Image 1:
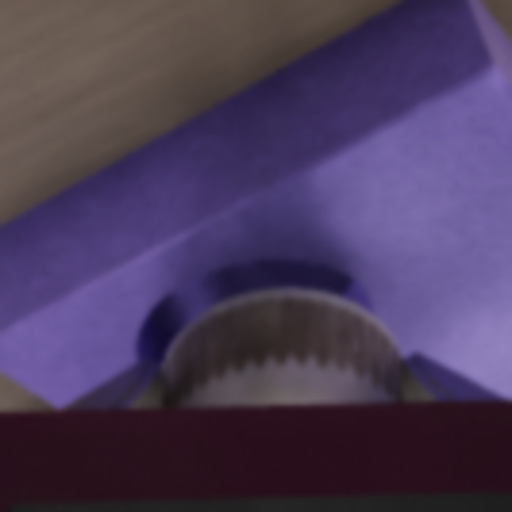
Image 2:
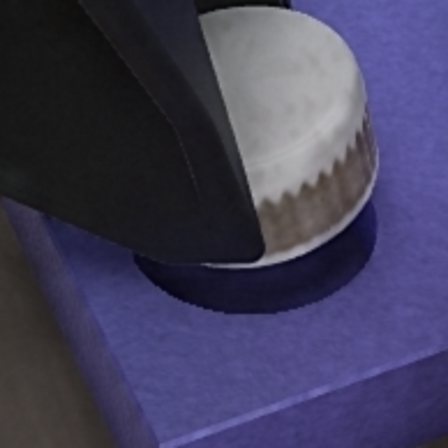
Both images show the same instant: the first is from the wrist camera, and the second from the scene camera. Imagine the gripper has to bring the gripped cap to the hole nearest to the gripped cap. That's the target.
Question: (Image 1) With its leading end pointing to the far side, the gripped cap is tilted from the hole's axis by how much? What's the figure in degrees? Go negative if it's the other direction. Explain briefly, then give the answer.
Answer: If it were straight, the gripped cap would be seen about 59° from end-on
It's seen about 50° from end-on
Its back end leans 59 - 50 = 9° to the near side, so its leading end points to the far side
Answer: 9
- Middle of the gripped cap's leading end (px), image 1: (282, 377)
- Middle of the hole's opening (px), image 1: (256, 336)
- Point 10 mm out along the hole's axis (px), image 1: (267, 412)
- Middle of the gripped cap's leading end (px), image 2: (255, 173)
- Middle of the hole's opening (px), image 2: (252, 222)
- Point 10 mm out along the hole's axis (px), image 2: (252, 161)
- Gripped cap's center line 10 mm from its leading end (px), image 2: (240, 115)
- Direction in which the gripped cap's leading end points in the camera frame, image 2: [0.11, 0.71, 0.70]
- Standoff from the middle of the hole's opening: 5.9 mm
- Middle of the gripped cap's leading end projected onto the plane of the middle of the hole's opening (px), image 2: (255, 209)
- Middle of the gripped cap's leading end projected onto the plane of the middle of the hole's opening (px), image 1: (275, 333)
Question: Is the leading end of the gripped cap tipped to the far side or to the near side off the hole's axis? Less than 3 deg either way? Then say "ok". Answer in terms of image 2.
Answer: Far side
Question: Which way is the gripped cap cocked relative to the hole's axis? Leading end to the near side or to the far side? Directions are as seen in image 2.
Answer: Far side
